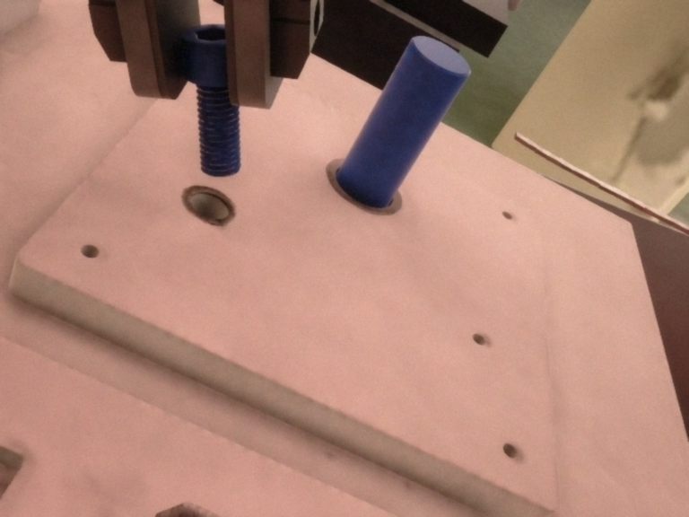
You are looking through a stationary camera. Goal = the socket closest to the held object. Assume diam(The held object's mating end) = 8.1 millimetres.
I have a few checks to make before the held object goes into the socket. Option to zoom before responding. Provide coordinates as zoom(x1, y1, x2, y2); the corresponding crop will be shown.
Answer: zoom(80, 0, 330, 250)
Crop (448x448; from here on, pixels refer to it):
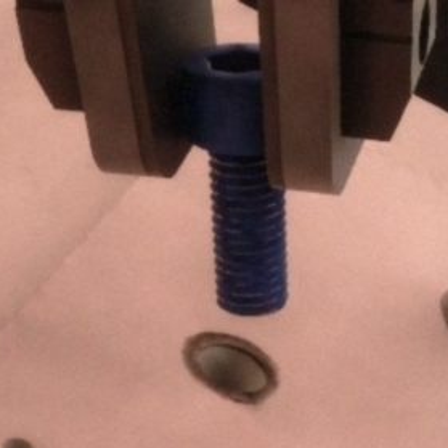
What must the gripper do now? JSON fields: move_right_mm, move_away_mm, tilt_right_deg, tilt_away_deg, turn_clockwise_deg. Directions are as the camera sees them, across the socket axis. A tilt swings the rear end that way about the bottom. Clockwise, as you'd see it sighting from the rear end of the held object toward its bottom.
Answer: {"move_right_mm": 0.9, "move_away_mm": 2.6, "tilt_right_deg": 23, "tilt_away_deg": -3, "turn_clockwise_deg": 0}
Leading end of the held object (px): (252,302)
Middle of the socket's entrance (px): (233,367)
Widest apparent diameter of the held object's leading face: 72 px
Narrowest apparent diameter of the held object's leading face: 33 px
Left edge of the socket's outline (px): (198,352)
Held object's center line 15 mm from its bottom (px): (247,179)
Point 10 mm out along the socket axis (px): (260,304)
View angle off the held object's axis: 62 degrees
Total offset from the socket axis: 2.8 mm
